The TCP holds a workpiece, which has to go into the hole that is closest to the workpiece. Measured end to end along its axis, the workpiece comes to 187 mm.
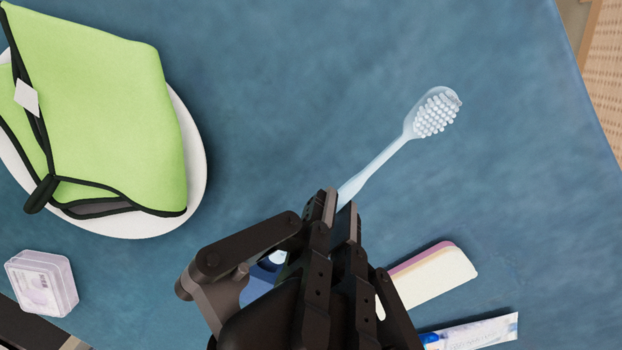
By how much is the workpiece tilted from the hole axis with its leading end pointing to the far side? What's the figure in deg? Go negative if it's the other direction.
10
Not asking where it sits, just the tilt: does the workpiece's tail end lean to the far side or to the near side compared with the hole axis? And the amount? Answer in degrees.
Near side, 10°
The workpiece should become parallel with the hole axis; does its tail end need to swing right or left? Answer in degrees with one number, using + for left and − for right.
14
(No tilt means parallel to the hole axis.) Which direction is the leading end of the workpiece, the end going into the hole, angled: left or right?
left
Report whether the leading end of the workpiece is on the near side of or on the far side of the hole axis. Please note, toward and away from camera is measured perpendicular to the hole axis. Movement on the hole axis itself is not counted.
Near side
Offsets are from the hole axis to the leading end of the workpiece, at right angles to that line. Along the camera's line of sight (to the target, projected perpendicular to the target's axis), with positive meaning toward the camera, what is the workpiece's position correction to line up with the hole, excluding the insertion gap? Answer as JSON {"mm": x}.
{"mm": -6.9}
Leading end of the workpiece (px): [272, 260]
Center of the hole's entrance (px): [267, 265]
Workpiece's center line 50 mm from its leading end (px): [305, 232]
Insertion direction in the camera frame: [-0.43, 0.81, 0.41]
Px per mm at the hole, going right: 1.1
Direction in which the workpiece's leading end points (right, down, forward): [-0.58, 0.61, 0.54]
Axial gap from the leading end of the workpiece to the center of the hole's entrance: 13.8 mm
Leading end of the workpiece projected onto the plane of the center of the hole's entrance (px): [266, 271]
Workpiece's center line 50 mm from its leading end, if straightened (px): [295, 217]
